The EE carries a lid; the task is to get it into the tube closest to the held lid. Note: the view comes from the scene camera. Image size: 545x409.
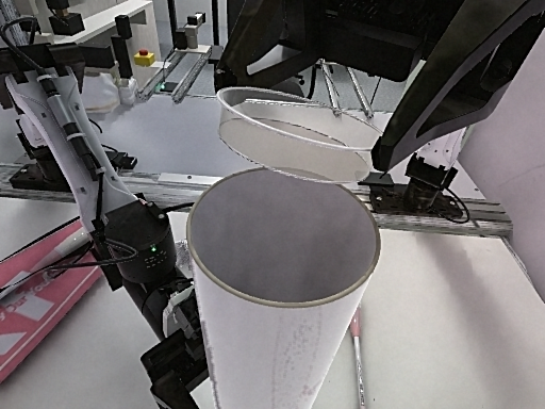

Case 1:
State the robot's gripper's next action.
Tilt the lid's back end 9° left and 12° to the near side, pivoting on its bottom. Move the lid 32.5 mm to the near side. Then guide it straight in.
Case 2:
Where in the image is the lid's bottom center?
[294, 146]
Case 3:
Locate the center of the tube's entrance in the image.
[284, 220]
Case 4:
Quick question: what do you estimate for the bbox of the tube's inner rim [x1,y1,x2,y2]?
[191, 168, 376, 303]
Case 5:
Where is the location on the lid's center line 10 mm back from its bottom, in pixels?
[302, 121]
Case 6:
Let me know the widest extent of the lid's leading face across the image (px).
158
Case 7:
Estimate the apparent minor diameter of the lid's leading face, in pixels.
50
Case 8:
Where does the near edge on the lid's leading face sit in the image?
[293, 177]
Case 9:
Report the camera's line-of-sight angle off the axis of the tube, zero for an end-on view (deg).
46
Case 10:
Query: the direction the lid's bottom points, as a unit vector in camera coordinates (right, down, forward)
[-0.24, 0.84, 0.48]
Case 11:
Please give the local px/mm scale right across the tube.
2.9
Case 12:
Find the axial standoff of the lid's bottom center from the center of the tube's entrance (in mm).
10.3
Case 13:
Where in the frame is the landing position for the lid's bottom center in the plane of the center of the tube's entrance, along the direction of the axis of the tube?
[291, 167]
